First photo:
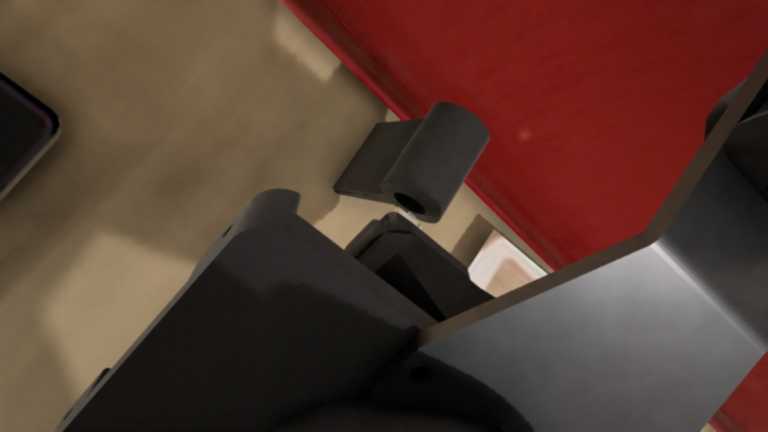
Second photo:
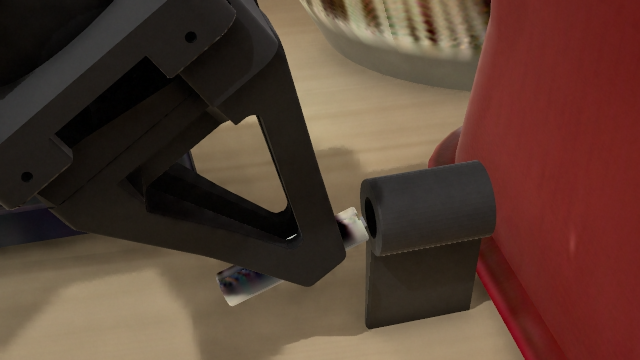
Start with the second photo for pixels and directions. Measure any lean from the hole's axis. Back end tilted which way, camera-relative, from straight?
Away from the camera.
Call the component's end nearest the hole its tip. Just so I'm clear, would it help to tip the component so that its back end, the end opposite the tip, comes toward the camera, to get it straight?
Yes
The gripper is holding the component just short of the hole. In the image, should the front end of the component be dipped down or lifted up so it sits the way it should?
down
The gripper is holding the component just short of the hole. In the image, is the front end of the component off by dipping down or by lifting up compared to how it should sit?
up
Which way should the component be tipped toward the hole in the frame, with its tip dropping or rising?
dropping
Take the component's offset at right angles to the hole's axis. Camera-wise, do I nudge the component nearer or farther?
farther
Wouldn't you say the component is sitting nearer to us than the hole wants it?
Yes
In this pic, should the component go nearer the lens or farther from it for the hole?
Farther
